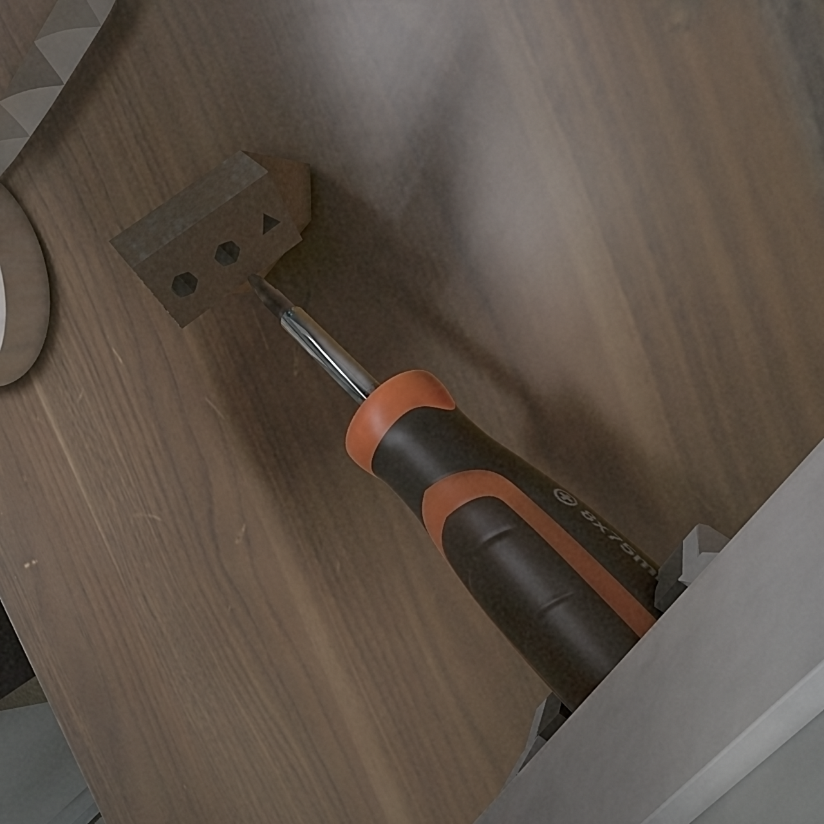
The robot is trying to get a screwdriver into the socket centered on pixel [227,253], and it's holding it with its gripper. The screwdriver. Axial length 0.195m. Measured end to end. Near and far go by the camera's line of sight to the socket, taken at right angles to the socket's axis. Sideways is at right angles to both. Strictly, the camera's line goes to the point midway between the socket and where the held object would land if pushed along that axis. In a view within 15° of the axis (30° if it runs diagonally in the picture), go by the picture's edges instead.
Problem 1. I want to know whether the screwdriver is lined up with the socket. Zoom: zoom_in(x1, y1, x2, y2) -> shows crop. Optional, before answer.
zoom_in(180, 210, 320, 350)
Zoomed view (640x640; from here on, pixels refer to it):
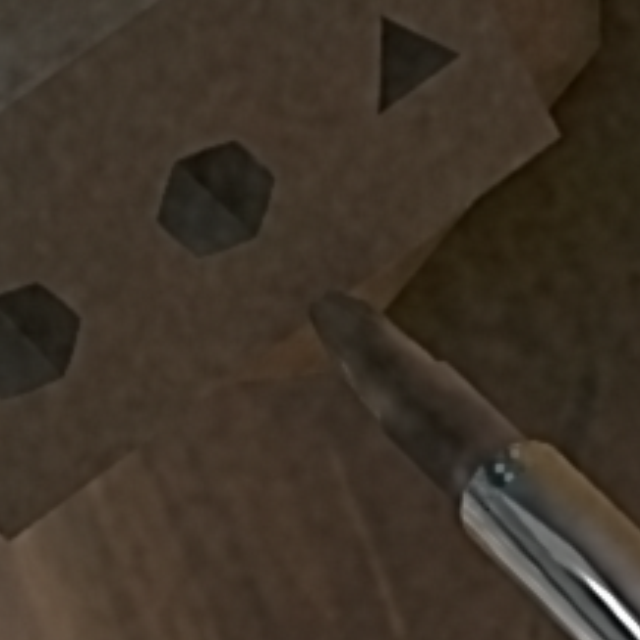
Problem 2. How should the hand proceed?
Swing the screwdriver's tail end 6° toward the camera, pivoting on its leading end. Shift the screwdriver 0.0067 m toward the camera. Then push it straight in.
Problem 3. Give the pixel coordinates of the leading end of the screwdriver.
(322, 306)
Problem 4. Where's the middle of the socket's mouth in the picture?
(216, 199)
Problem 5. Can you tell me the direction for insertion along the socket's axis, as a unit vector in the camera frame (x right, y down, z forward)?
[-0.61, -0.57, 0.55]
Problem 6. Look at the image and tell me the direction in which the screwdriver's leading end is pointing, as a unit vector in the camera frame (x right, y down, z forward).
[-0.64, -0.61, 0.46]
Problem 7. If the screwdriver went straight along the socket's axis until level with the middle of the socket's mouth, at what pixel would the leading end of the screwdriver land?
(269, 256)
